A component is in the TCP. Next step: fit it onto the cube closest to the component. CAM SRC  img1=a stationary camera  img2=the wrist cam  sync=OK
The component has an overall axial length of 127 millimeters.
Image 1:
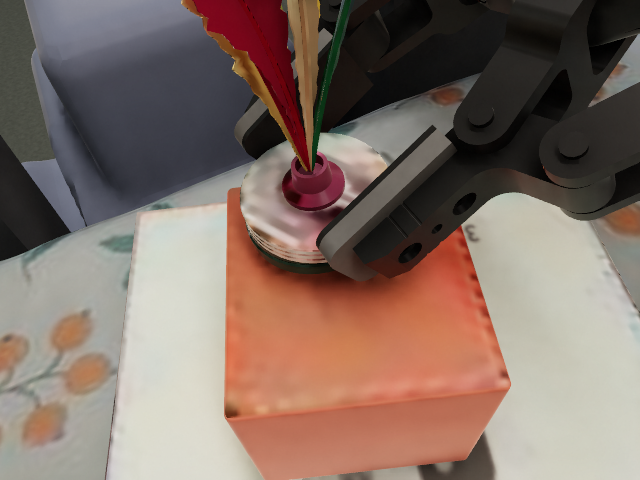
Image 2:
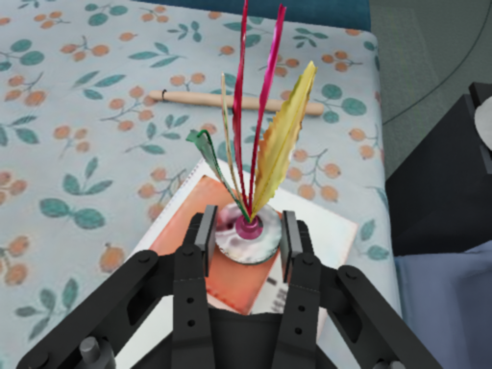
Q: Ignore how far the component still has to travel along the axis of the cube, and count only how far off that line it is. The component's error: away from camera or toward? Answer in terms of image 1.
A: Away from the camera.

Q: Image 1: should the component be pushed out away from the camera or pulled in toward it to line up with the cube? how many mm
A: pulled in toward the camera, 15.5 mm

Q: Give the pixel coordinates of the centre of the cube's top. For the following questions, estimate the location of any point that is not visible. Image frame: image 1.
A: [349, 271]

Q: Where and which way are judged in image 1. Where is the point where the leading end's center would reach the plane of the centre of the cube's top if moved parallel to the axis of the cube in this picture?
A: [318, 228]

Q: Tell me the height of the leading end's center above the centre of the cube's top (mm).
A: 6.3 mm

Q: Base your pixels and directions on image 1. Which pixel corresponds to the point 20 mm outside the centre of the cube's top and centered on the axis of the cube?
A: [347, 227]

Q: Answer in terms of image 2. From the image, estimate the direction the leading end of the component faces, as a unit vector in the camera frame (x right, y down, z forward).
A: [-0.03, 0.56, 0.83]

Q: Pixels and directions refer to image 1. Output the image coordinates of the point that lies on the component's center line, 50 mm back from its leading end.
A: [284, 68]

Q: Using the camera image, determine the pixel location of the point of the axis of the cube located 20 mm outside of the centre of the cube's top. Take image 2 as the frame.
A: [220, 224]

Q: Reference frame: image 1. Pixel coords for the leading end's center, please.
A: [316, 215]

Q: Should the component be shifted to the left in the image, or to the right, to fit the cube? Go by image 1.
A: It should be shifted to the right.

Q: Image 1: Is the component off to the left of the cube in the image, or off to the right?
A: It's off to the left.

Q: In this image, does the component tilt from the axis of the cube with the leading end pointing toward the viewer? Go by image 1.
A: No

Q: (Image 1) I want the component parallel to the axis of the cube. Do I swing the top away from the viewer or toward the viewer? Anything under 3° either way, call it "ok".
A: ok

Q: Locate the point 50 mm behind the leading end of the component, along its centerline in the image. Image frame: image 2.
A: [253, 192]

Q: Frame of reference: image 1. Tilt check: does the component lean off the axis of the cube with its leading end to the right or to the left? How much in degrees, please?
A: Right, 4°

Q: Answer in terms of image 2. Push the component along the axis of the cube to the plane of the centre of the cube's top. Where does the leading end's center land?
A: [249, 238]

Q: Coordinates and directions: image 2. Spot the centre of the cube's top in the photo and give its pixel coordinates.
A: [222, 235]

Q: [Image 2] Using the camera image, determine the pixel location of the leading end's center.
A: [249, 235]

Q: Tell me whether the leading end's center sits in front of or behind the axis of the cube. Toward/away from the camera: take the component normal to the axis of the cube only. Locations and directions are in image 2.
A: In front

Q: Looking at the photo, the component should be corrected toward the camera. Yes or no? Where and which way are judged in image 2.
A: No
